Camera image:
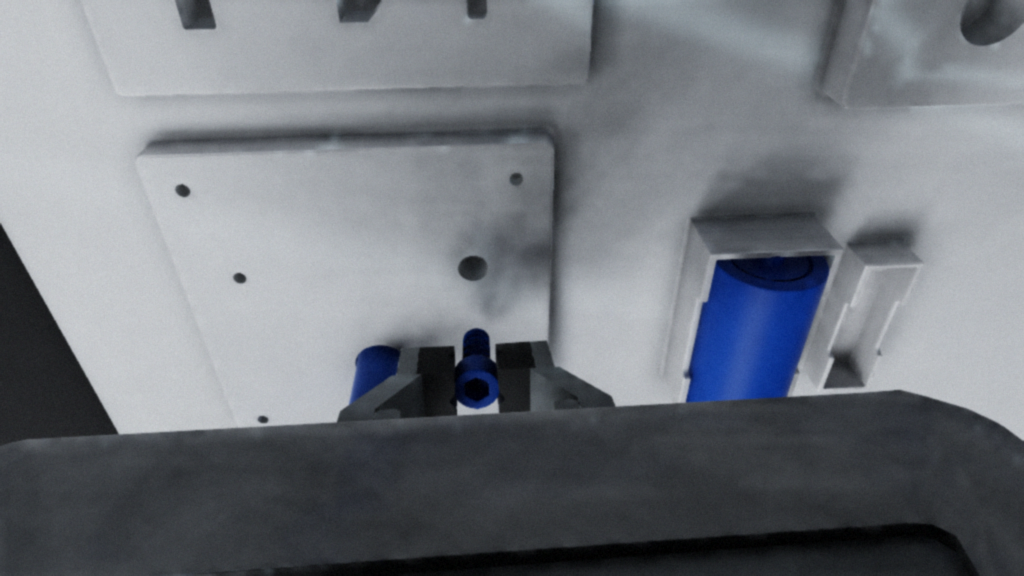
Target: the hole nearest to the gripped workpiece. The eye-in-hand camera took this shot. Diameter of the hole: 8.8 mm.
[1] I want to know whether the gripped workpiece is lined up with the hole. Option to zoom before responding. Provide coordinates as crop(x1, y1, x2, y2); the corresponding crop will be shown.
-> crop(390, 190, 640, 440)
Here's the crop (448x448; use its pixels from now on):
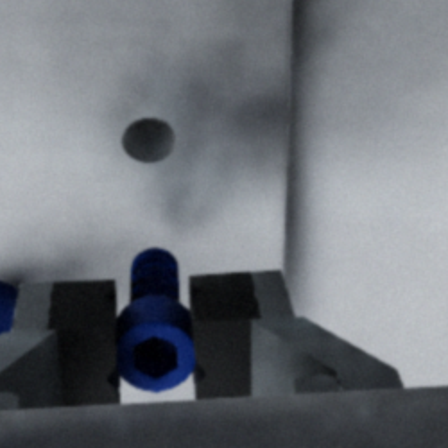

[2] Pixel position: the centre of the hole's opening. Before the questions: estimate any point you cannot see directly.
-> (149, 141)

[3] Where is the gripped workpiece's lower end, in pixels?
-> (154, 267)

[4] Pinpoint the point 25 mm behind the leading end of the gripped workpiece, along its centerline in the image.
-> (155, 346)

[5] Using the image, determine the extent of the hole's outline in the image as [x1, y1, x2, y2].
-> [122, 119, 175, 162]

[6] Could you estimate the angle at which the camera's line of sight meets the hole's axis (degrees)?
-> 34°

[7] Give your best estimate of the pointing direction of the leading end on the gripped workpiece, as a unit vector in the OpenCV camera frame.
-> [-0.06, -0.41, 0.91]

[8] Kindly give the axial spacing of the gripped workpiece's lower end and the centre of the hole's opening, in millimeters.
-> 9.4 mm

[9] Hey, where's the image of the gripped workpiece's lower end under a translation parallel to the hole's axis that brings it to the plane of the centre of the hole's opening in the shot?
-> (154, 232)

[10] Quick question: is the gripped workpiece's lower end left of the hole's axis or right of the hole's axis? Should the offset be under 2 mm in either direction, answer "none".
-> none

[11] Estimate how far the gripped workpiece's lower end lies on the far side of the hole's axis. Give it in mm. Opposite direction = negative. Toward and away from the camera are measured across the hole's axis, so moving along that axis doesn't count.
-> 19.8

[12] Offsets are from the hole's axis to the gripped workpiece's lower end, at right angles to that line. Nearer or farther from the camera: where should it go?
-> nearer

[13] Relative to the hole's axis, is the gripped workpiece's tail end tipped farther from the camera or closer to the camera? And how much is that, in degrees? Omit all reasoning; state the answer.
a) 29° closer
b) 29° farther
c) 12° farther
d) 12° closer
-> d

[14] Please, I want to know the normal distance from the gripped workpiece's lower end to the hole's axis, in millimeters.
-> 19.8 mm
